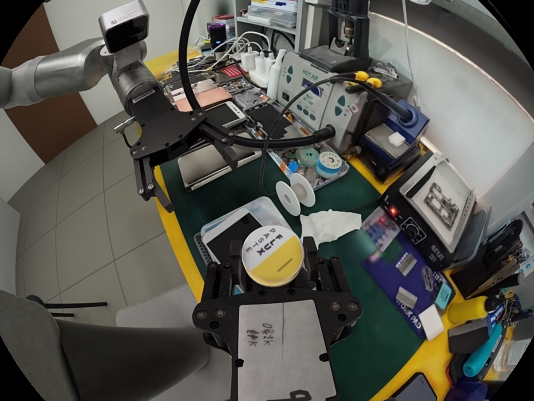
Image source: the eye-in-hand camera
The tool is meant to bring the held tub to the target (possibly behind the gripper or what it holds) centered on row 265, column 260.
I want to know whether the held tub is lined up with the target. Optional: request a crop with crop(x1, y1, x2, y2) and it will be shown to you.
crop(170, 131, 440, 401)
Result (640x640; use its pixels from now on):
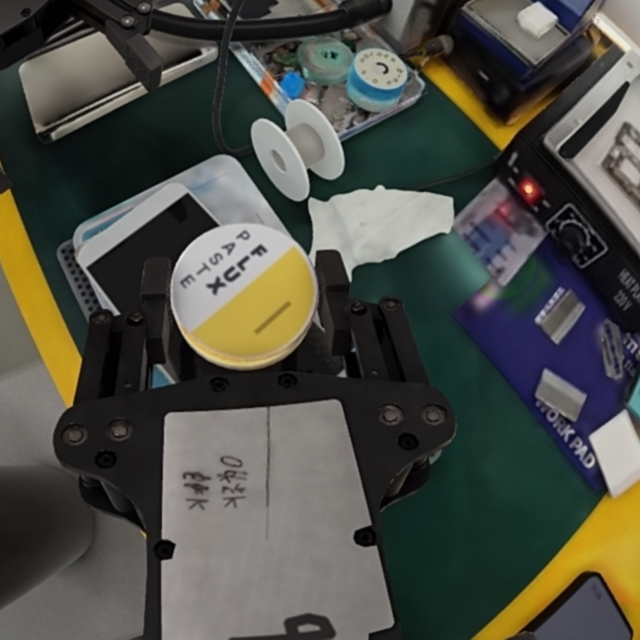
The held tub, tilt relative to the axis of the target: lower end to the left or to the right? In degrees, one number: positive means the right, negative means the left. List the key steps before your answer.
Lower end at [244, 303]
10 mm back along its center line: [244, 294]
If it were straight, that would be at [244, 295]
The difference has a component of 0.4 px to the left
At about 2.99 px/mm, that's 0.4 / 2.99 = 0.1 mm
Its back end leans asin(0.1 / 10) = 1° that way, so its lower end points to the right
So: +1
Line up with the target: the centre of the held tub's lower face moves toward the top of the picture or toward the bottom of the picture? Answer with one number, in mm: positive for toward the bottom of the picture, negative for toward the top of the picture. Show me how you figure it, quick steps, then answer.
Lower end at [244, 303], target at [214, 317]
Gap along the axis ≈ 46.2 mm
Pushed straight on, it lands at [240, 330]
Its miss has a component of 12.8 px toward the bottom of the picture
Scale that way ≈ 2.17 px/mm
Offset = 12.8 / 2.17 = 5.9 mm
So: -5.9
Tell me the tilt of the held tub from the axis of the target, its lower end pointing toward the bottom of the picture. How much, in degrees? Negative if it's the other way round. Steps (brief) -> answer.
Lower end at [244, 303]
10 mm back along its center line: [244, 294]
If it were straight, that would be at [244, 295]
The difference has a component of 1.1 px toward the top of the picture
At about 2.84 px/mm, that's 1.1 / 2.84 = 0.4 mm
Its back end leans asin(0.4 / 10) = 2° that way, so its lower end points toward the bottom of the picture
So: +2
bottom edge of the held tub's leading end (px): [244, 370]
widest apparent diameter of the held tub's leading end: 137 px
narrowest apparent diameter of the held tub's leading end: 129 px
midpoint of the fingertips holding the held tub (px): [244, 282]
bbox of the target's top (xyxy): [70, 174, 375, 484]
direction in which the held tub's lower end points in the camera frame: [0.01, 0.56, 0.83]
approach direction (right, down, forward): [0.00, 0.53, 0.85]
